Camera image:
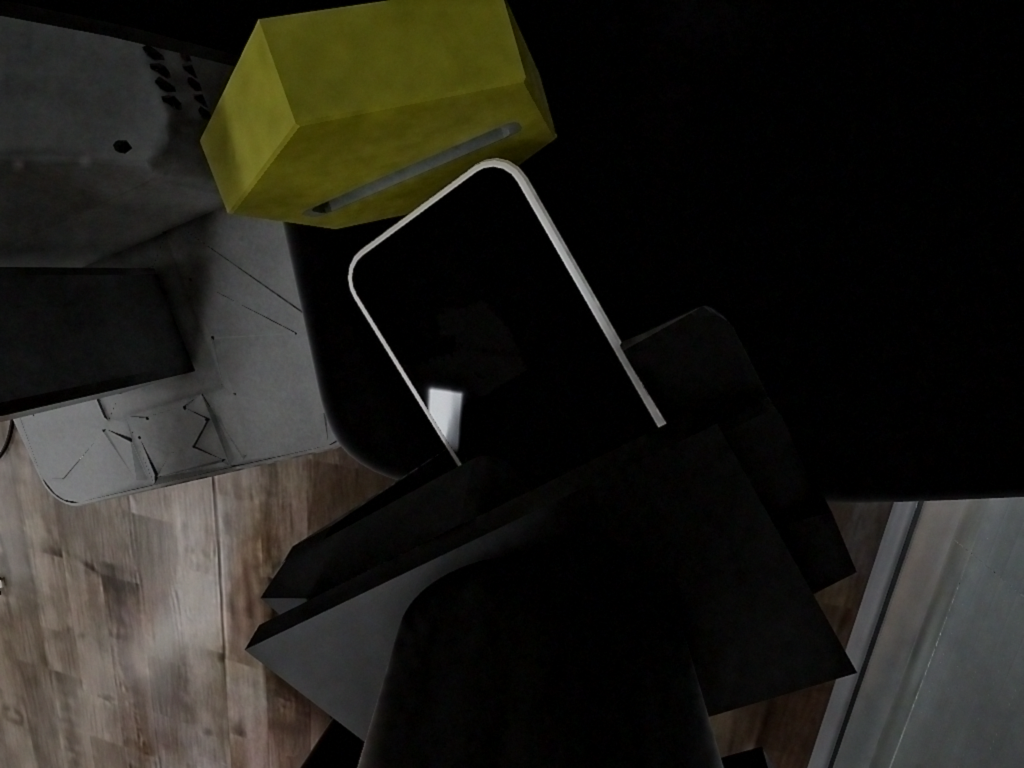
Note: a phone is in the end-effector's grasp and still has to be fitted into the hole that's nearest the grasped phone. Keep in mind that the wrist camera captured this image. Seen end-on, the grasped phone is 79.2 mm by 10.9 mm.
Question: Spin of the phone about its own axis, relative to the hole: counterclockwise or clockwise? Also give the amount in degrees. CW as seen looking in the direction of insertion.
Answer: Clockwise, 1.2°
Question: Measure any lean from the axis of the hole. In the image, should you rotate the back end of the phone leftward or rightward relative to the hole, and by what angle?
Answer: Leftward, 13.0°
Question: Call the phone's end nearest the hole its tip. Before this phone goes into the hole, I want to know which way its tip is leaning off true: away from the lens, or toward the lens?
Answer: Away from the lens
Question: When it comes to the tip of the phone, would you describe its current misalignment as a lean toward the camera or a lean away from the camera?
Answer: Away
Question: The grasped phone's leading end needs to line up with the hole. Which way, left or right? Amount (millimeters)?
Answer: 0 mm
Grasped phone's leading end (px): [418, 209]
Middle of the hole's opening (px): [406, 173]
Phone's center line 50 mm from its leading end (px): [488, 327]
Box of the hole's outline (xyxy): [311, 128, 509, 212]
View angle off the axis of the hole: 72.9°
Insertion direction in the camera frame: [-0.30, -0.94, -0.15]
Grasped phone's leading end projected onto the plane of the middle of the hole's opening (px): [406, 174]
